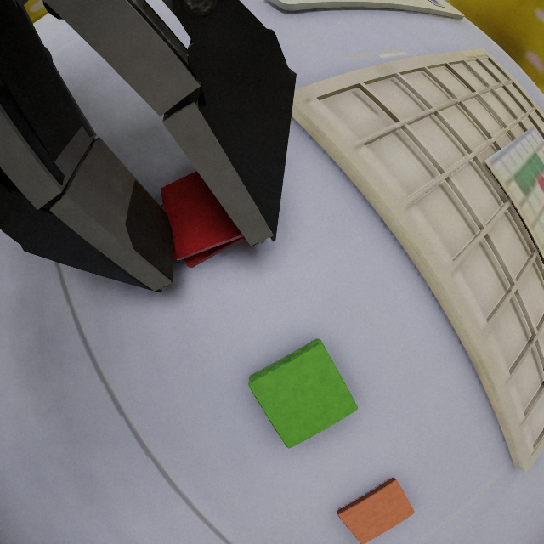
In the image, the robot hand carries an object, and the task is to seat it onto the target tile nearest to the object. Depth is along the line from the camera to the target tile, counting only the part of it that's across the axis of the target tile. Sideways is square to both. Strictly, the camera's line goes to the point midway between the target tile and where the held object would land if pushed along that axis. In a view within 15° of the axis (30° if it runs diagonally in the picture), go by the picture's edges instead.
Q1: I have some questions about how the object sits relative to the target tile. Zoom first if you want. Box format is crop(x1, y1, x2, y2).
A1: crop(110, 150, 280, 320)
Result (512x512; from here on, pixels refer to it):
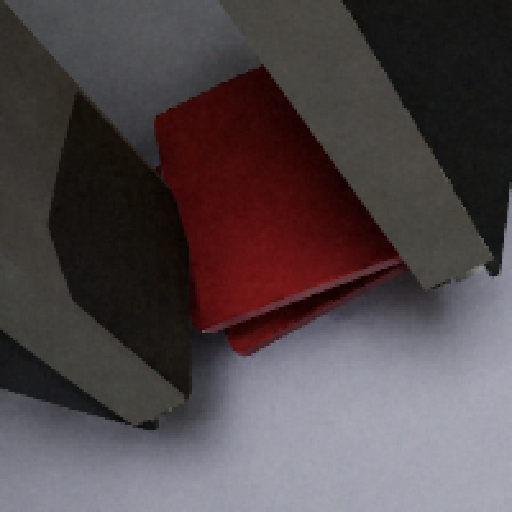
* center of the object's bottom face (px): (284, 181)
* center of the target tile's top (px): (288, 202)
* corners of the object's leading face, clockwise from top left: (164, 124), (367, 33), (431, 252), (207, 335)
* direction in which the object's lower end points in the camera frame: [0.19, 0.06, 0.98]
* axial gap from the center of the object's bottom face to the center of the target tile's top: 0.6 cm
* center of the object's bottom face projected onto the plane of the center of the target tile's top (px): (295, 203)
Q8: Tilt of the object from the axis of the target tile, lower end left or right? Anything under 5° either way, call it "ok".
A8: right
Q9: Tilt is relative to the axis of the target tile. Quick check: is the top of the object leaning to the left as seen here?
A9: Yes.
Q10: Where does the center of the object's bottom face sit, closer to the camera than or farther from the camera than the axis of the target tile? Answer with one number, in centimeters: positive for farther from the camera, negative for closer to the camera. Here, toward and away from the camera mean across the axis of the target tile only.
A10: -0.1
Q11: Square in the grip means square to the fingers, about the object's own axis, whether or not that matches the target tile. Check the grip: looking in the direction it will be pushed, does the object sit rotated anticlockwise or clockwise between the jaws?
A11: It sits rotated clockwise between the jaws.
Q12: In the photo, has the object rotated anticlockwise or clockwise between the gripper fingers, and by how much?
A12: It has rotated 5° clockwise between the fingers.
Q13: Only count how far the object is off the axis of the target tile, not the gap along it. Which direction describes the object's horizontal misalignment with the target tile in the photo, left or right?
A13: Right
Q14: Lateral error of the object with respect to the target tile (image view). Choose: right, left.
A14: Right
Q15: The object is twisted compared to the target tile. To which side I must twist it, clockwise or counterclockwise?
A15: Counterclockwise
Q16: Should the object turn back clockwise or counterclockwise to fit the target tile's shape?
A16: counterclockwise
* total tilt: 15°
